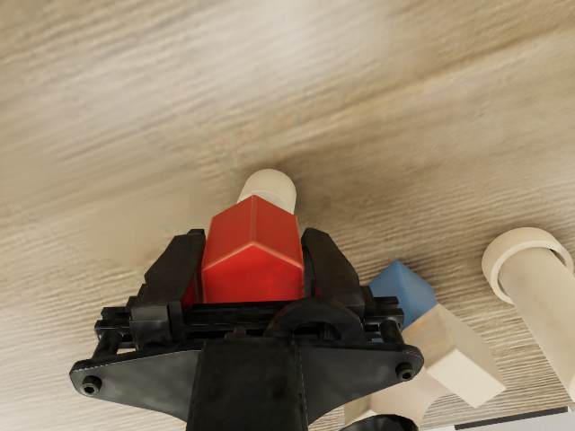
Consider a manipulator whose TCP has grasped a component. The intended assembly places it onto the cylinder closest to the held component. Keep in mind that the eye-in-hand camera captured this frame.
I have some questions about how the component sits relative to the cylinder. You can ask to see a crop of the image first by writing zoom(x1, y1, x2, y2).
zoom(160, 160, 310, 310)
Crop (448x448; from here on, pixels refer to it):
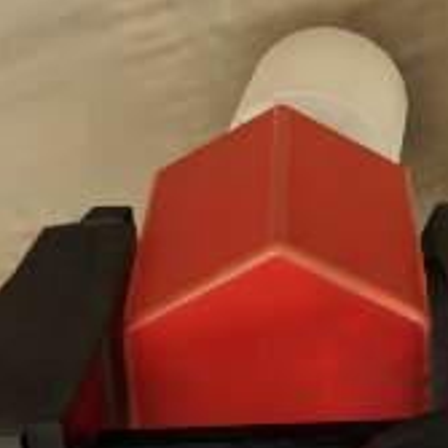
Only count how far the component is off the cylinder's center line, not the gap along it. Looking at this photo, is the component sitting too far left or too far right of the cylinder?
It's sitting too far left.
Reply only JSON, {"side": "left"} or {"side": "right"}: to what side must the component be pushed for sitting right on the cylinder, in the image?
{"side": "right"}
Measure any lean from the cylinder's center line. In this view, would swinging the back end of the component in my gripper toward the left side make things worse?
No
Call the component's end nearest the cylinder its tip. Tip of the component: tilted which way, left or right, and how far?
8° to the left
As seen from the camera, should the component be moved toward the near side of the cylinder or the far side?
near
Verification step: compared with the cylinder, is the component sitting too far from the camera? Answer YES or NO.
YES
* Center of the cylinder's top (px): [306, 175]
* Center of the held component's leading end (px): [284, 232]
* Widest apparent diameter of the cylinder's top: 179 px
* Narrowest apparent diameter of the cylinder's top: 157 px
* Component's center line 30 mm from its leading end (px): [281, 349]
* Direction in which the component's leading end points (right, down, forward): [-0.06, -0.47, 0.88]
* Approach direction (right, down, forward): [0.08, -0.44, 0.89]
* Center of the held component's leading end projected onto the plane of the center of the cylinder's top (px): [295, 195]
